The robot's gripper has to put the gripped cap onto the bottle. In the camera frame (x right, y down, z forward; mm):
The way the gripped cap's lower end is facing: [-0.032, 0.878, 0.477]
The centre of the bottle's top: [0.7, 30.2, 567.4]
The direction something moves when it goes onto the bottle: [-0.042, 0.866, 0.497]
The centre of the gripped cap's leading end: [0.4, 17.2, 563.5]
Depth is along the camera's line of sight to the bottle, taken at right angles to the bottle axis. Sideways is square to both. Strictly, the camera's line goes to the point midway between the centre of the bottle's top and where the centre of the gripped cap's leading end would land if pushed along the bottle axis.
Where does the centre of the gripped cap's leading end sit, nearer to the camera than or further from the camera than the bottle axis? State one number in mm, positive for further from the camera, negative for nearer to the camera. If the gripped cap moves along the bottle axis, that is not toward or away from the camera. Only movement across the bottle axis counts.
3.1
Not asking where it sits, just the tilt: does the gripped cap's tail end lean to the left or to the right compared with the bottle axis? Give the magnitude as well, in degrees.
left, 1°
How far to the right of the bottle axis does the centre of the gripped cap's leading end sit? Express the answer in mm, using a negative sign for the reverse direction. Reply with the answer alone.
-1.0
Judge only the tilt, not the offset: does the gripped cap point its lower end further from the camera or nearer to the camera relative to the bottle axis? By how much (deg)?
nearer, 1°
